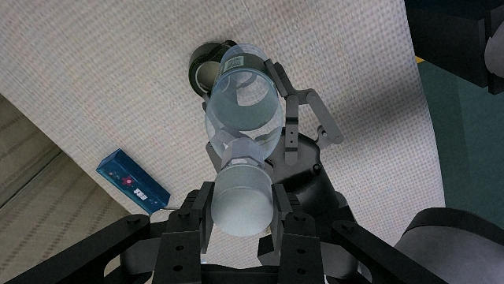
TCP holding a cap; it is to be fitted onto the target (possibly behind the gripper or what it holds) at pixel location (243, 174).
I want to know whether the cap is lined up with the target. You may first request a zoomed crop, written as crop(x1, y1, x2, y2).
crop(190, 140, 310, 260)
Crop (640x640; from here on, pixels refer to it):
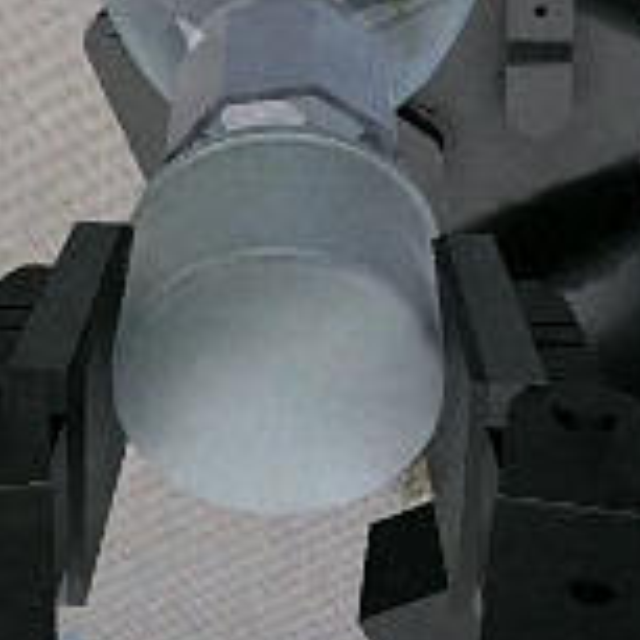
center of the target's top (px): (285, 183)
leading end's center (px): (283, 258)
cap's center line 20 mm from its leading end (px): (278, 382)
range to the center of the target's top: 15.9 cm
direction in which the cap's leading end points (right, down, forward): [-0.01, -0.44, 0.90]
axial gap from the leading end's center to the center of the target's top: 7 mm
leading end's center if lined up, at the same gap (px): (284, 226)
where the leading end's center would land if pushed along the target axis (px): (284, 215)

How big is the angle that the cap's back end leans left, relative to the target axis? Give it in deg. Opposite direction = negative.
1

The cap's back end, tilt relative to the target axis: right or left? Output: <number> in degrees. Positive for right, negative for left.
-1

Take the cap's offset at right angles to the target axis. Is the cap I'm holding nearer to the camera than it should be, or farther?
It's farther than it should be.

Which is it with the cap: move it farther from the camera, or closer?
Move it closer to the camera, 4 mm.

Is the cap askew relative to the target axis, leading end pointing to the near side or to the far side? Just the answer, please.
far side

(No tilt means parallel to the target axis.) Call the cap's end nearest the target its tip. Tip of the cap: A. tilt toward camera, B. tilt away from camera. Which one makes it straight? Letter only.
A
